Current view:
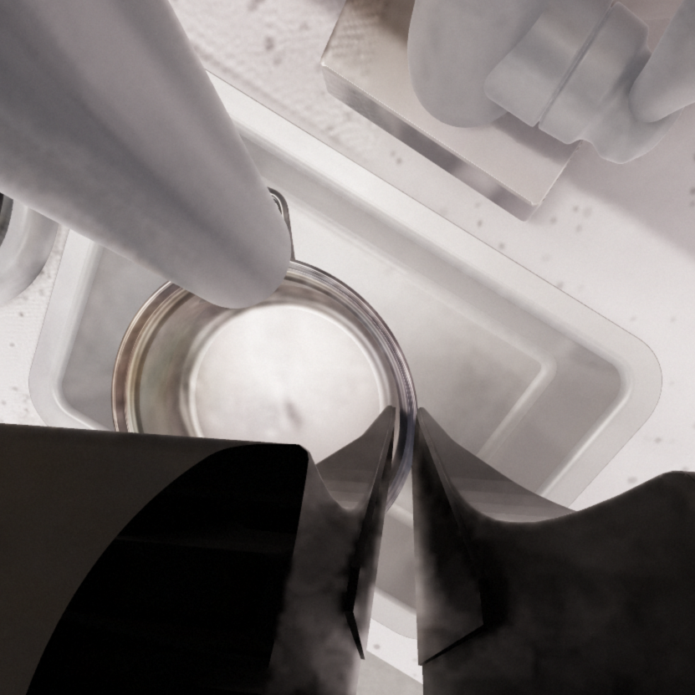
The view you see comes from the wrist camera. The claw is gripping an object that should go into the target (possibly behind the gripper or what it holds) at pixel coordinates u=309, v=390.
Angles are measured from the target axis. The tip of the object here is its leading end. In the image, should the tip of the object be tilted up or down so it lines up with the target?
up
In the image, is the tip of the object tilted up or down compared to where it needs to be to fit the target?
down
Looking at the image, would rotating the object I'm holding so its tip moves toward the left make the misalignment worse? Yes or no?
Yes
